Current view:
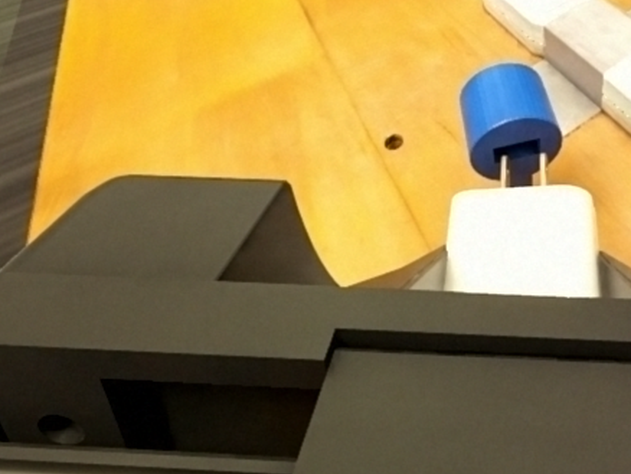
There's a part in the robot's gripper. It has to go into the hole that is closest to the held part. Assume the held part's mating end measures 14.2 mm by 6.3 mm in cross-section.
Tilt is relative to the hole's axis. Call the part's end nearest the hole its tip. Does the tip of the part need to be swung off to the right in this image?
No.

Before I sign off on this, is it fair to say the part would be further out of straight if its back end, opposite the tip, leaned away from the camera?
Yes

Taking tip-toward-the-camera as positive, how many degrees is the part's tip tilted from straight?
7 degrees

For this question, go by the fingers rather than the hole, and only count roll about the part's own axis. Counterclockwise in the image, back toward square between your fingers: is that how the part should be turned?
No

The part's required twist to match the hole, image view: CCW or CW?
CW

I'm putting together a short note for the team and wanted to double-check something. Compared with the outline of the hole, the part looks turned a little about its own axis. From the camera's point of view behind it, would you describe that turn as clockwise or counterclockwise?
Counterclockwise

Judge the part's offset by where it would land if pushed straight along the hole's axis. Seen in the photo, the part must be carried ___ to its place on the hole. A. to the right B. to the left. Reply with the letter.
B
